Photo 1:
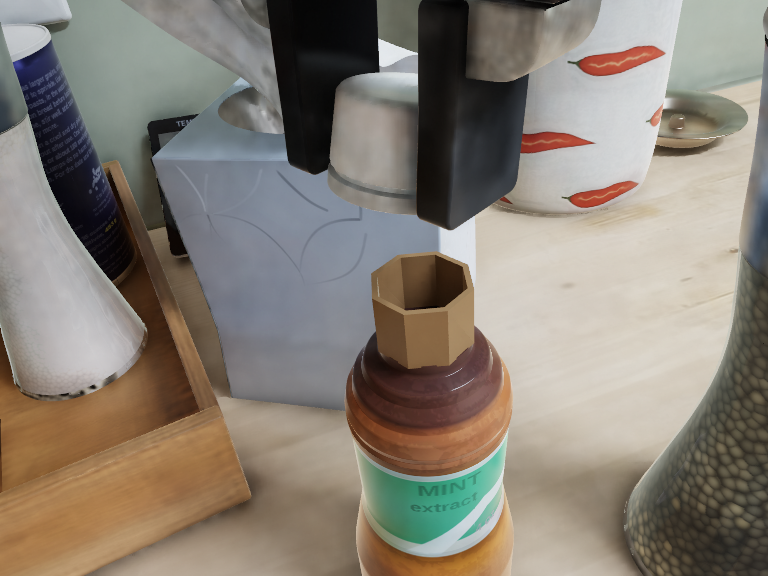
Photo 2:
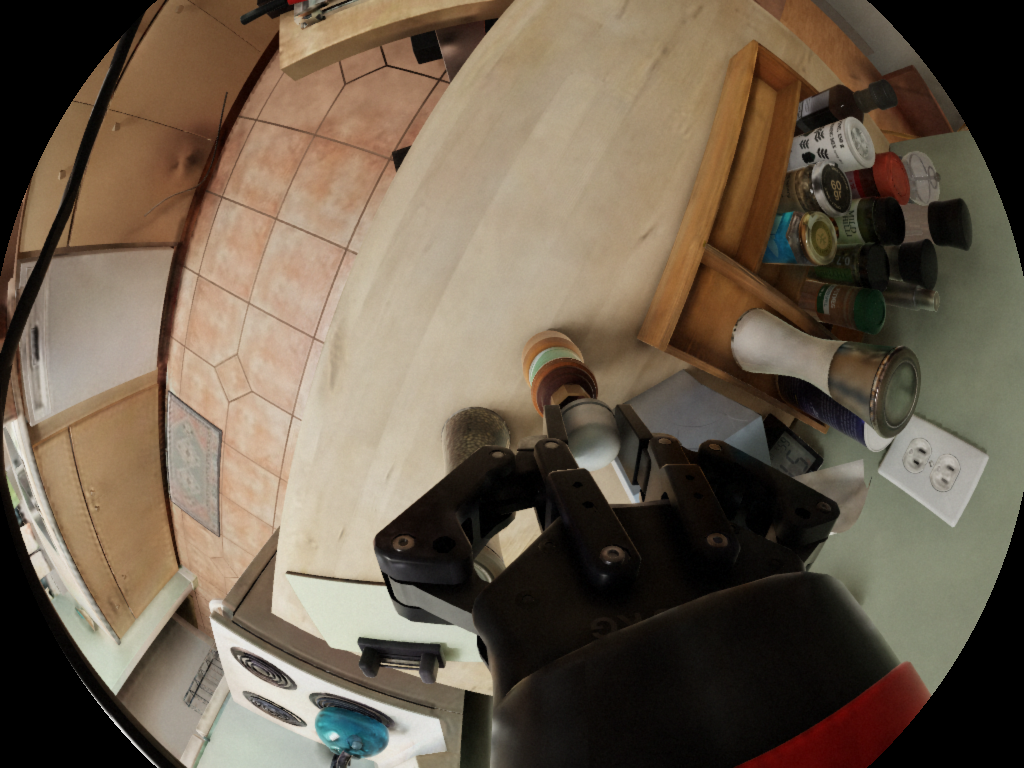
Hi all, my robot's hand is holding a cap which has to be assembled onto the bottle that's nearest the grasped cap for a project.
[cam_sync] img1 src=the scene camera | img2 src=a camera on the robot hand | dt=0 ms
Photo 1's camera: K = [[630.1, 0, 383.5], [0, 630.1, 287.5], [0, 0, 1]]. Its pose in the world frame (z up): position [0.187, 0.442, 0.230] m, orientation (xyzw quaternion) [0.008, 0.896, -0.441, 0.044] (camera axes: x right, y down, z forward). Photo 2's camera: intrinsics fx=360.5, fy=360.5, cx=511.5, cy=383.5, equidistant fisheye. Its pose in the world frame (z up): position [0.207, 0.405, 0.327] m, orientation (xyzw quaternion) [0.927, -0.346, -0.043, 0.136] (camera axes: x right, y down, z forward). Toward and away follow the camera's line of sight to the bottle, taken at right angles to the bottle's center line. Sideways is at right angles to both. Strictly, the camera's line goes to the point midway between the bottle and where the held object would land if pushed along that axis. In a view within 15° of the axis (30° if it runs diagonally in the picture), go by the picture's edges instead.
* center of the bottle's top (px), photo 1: (421, 281)
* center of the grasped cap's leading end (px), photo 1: (402, 185)
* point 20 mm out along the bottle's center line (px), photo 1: (416, 205)
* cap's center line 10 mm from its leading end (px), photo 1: (407, 136)
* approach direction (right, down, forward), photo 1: [0.09, 0.79, 0.61]
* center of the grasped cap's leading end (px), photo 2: (584, 424)
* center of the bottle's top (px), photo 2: (575, 412)
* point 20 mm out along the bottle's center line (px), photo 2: (582, 427)
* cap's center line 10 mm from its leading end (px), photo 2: (588, 437)
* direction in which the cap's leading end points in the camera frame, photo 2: [0.01, -0.47, 0.88]
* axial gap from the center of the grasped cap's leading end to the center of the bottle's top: 27 mm
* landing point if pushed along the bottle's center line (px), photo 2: (574, 406)
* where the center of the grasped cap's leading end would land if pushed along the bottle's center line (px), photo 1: (410, 290)
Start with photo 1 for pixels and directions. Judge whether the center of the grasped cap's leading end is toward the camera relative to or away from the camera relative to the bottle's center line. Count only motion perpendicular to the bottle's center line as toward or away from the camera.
toward
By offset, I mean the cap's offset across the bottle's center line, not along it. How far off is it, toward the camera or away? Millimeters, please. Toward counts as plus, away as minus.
+3 mm
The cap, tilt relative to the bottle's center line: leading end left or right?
left
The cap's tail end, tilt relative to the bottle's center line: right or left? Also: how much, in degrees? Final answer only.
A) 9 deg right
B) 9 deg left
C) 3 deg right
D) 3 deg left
A
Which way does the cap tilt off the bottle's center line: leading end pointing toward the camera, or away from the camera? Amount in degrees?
8 deg toward
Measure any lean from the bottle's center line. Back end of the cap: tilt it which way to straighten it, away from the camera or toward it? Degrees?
Toward the camera, 8°
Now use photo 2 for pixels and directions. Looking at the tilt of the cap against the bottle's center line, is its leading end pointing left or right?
right
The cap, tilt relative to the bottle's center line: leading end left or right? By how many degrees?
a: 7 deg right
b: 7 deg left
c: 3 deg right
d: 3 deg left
a
